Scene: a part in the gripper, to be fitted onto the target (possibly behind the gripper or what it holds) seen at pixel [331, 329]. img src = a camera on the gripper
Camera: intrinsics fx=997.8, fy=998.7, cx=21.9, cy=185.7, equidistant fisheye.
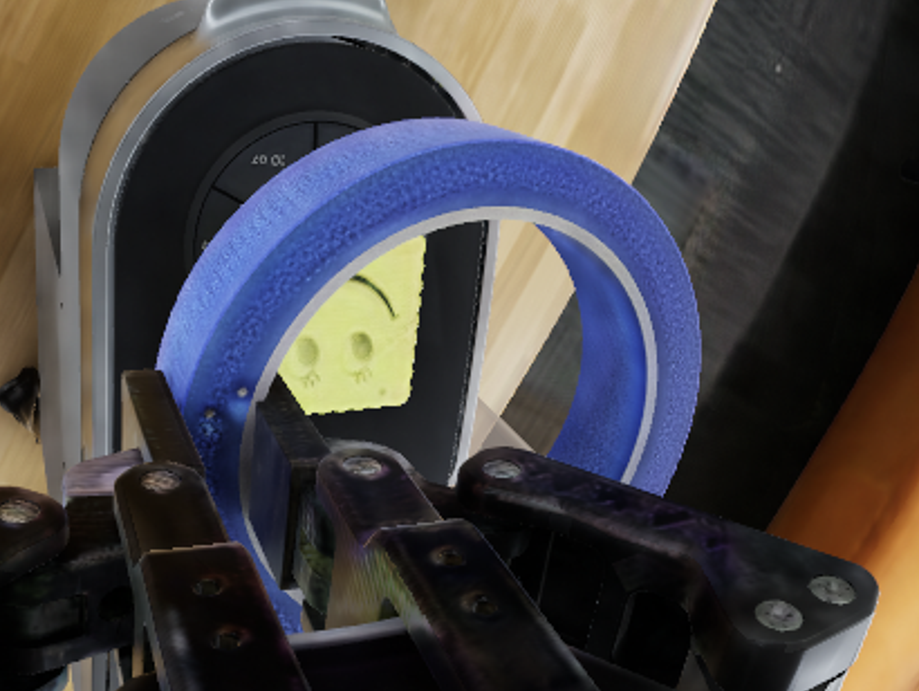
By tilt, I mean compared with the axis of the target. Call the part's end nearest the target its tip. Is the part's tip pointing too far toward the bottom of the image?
Yes

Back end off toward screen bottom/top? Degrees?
Toward screen top, 3°

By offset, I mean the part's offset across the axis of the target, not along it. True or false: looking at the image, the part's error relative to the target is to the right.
False

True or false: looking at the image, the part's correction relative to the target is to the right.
True

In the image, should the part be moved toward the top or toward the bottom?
Bottom

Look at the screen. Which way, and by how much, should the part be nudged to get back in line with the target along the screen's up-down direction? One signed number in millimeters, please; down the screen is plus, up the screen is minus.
+16.3 mm
